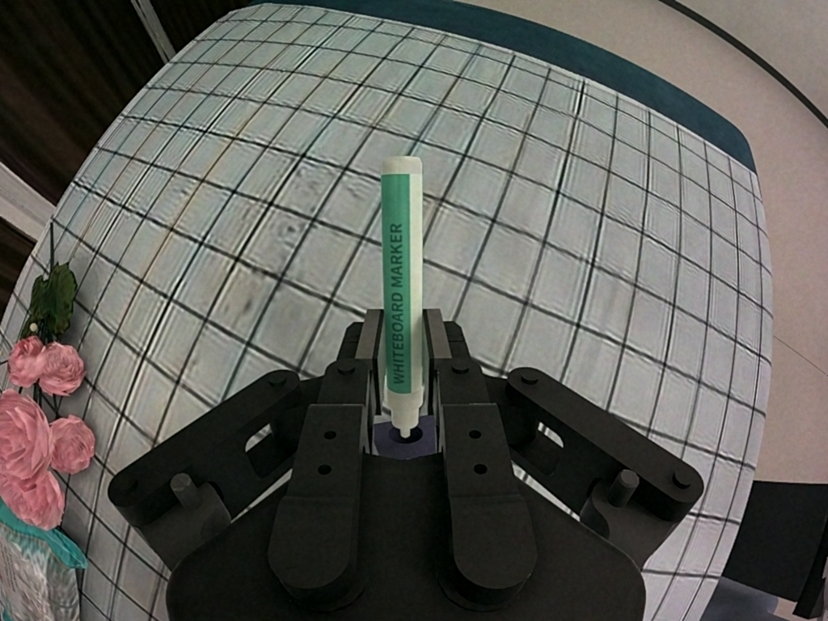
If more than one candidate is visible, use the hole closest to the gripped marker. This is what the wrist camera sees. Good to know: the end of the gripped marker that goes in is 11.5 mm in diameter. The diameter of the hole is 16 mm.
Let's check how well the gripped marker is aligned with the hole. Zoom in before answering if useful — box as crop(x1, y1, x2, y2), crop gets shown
crop(300, 340, 450, 490)
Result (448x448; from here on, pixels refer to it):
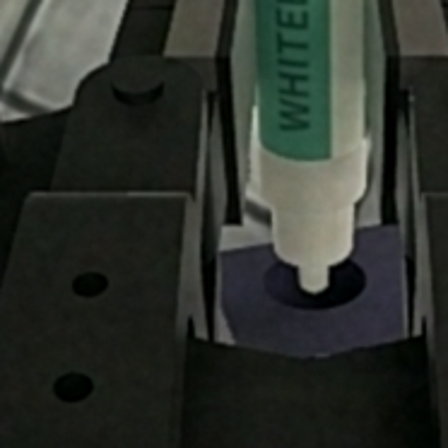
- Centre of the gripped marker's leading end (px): (314, 293)
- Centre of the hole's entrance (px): (314, 280)
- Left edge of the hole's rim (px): (262, 280)
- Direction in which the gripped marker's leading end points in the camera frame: [0.00, 0.95, 0.31]
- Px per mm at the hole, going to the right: 6.5
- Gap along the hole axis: 2.3 mm
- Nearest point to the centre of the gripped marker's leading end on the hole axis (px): (314, 268)
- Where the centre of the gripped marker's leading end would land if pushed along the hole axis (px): (314, 305)
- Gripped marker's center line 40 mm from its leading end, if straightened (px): (309, 44)
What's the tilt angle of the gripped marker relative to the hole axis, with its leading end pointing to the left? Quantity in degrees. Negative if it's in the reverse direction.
0
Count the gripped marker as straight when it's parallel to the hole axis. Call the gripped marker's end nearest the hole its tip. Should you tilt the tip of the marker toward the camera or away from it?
toward
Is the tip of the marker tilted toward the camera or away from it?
away
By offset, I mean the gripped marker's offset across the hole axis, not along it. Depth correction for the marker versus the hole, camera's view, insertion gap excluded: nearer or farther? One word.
farther
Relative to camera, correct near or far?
Far
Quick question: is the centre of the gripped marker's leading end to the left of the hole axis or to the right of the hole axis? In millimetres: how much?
Left, 0.1 mm
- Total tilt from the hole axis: 3°
